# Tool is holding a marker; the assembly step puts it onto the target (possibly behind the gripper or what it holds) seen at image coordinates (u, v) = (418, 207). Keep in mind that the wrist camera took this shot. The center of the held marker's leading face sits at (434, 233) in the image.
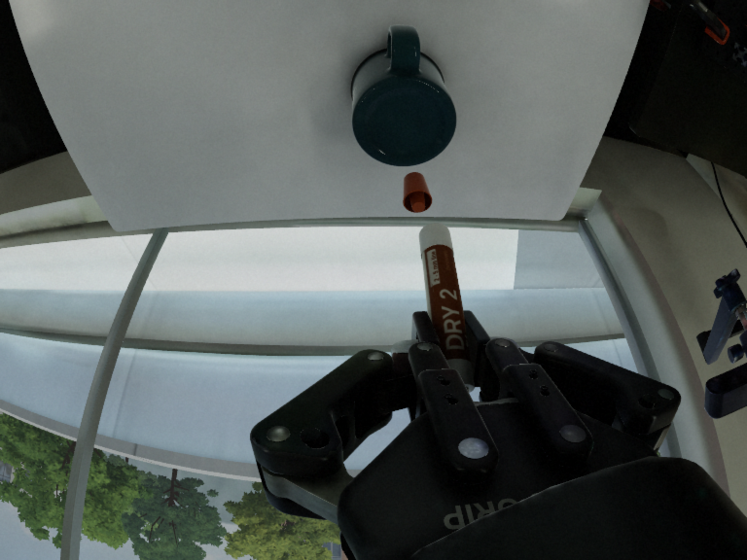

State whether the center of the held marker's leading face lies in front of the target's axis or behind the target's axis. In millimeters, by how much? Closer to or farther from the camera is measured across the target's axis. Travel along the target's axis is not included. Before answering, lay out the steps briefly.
Leading end at (434, 233), target at (418, 207)
Gap along the axis ≈ 28.5 mm
Pushed straight on, it lands at (427, 201)
Its miss has a component of 4.7 px toward the viewer
Scale that way ≈ 1.21 px/mm
Offset = 4.7 / 1.21 = 3.9 mm
Answer: in front, 3.9 mm
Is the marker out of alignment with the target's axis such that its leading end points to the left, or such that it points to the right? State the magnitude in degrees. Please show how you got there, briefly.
Leading end at (434, 233)
50 mm back along its center line: (445, 308)
If it were straight, that would be at (447, 309)
The difference has a component of 1.5 px to the left
At about 2.11 px/mm, that's 1.5 / 2.11 = 0.7 mm
Its tail end leans asin(0.7 / 50) = 1° that way, so its leading end points to the right
Answer: right, 1 deg
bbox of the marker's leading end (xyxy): [418, 222, 449, 244]
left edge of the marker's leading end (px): (418, 236)
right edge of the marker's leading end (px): (449, 231)
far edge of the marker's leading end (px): (435, 244)
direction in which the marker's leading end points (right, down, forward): [0.00, -0.79, 0.61]
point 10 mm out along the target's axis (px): (420, 218)
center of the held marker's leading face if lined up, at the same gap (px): (423, 240)
